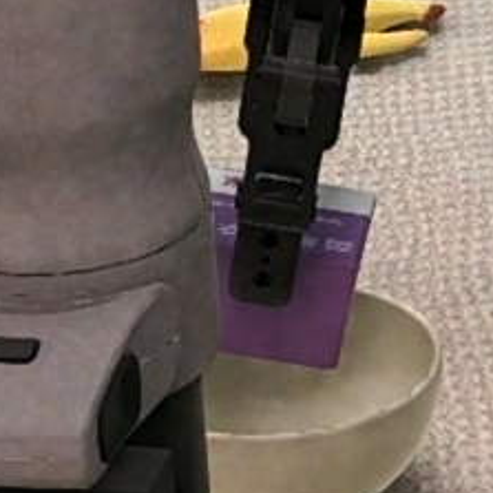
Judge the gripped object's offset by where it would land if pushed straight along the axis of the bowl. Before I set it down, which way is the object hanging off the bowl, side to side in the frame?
Left
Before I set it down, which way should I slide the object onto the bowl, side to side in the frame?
Right
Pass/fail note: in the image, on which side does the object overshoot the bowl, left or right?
Left
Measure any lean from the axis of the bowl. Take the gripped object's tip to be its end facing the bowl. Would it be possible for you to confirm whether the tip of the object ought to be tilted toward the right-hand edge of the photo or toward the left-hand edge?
It ought to be tilted toward the right-hand edge.
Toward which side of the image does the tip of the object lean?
Left
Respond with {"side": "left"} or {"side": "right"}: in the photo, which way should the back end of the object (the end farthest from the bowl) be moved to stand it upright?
{"side": "left"}
